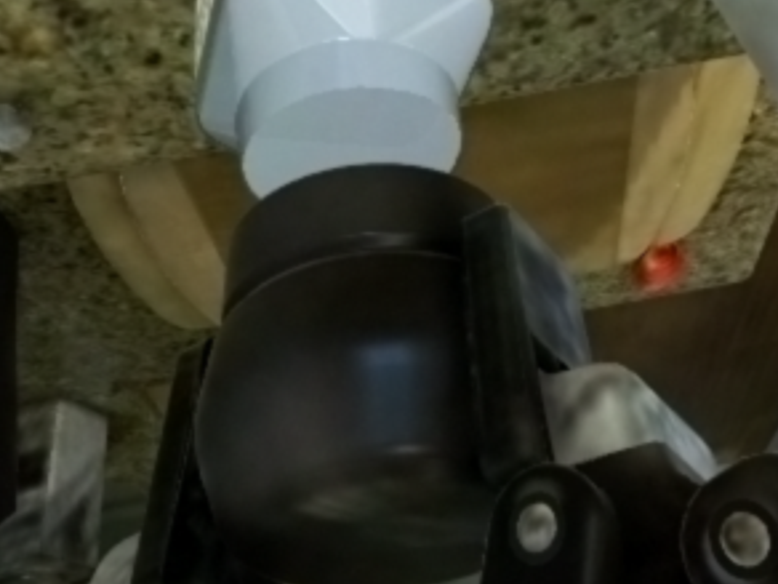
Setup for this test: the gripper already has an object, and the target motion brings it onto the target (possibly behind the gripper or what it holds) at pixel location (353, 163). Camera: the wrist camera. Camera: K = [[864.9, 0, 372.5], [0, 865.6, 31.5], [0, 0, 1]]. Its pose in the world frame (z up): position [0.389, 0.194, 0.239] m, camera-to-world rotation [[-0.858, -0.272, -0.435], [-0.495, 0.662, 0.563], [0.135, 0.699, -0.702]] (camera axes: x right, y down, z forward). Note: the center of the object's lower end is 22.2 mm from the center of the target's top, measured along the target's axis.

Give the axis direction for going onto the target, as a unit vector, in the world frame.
[0.00, 0.00, -1.00]
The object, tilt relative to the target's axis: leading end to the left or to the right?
right
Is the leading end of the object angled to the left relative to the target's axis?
no
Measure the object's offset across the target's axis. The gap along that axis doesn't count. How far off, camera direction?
4.5 mm too close to the camera.
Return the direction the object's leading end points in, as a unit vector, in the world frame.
[-0.09, 0.03, -1.00]
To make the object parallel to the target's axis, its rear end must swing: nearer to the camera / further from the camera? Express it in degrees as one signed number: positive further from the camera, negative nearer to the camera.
4
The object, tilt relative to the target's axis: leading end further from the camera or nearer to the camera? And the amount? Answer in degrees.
further, 4°
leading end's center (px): (371, 254)
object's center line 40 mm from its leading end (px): (393, 513)
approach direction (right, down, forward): [-0.14, -0.70, 0.70]
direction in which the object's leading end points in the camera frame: [-0.07, -0.65, 0.75]
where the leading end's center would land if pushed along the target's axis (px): (355, 148)
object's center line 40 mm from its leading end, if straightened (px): (412, 518)
